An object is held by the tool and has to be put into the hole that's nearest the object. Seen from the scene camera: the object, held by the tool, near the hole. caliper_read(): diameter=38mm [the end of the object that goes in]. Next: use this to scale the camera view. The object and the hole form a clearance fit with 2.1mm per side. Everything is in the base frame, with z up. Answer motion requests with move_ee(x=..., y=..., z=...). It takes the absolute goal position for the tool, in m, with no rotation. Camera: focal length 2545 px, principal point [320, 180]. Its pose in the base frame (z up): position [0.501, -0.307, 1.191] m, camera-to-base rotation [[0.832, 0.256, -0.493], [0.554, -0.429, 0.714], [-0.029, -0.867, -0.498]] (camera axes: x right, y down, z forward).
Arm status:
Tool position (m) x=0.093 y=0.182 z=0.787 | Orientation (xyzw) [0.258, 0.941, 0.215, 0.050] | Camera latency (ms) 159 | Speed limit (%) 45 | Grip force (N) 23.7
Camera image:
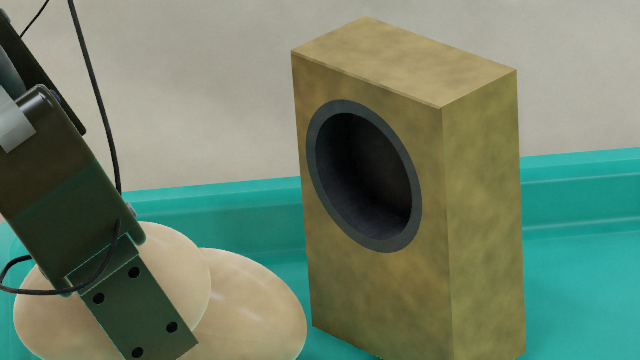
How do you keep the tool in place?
move_ee(x=0.093, y=0.182, z=0.787)
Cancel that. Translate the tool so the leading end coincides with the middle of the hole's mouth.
move_ee(x=0.111, y=0.240, z=0.794)
